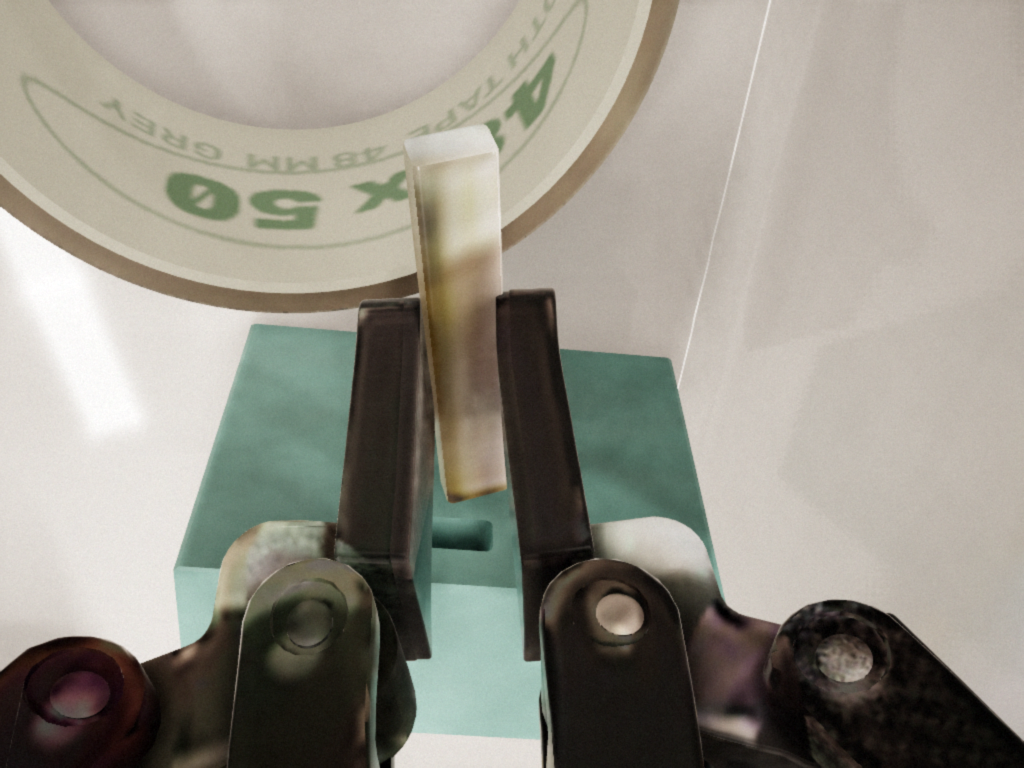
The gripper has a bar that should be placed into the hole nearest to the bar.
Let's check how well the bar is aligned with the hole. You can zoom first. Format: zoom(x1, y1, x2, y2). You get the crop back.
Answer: zoom(270, 180, 670, 580)
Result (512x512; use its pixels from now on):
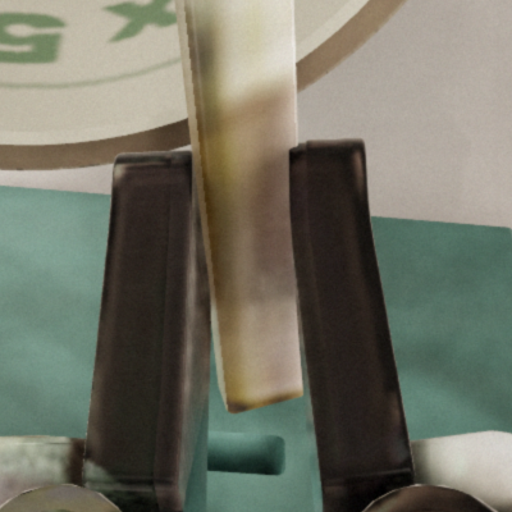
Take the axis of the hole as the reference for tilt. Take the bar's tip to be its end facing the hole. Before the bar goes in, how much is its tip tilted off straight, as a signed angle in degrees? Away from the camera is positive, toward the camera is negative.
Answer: +14°
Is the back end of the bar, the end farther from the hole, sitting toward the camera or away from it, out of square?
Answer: Toward the camera
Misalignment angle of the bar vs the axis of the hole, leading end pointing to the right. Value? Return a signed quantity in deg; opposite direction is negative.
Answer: 6
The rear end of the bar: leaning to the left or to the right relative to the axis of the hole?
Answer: Left
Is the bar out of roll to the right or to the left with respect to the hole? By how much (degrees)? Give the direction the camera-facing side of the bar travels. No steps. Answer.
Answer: Right, 17°
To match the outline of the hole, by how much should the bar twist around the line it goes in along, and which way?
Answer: Clockwise, 17°.
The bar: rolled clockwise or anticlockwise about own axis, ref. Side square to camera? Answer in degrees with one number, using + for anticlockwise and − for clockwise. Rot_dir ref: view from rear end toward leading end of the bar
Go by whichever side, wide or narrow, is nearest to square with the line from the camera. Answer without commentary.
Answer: 12
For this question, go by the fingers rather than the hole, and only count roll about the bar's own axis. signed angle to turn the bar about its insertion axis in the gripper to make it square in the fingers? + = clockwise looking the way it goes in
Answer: +15°
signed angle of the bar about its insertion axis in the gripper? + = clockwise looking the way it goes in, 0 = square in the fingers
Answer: -15°
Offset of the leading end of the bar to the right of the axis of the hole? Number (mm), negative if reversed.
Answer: 1.8
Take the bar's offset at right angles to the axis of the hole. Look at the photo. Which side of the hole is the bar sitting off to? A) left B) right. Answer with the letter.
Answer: B
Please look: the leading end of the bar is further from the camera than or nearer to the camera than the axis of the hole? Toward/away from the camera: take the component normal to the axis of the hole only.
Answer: Further
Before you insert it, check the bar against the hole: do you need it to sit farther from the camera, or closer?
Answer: Closer
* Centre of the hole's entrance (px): [238, 452]
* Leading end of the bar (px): [262, 389]
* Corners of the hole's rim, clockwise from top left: [192, 429], [285, 436], [285, 476], [189, 469]
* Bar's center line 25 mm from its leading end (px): [251, 240]
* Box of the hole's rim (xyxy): [189, 429, 285, 476]
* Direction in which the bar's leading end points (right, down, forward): [0.02, 0.64, 0.77]
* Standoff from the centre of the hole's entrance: 6.7 mm
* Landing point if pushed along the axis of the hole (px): [256, 434]
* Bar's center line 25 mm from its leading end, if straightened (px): [284, 200]
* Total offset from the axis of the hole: 3.7 mm
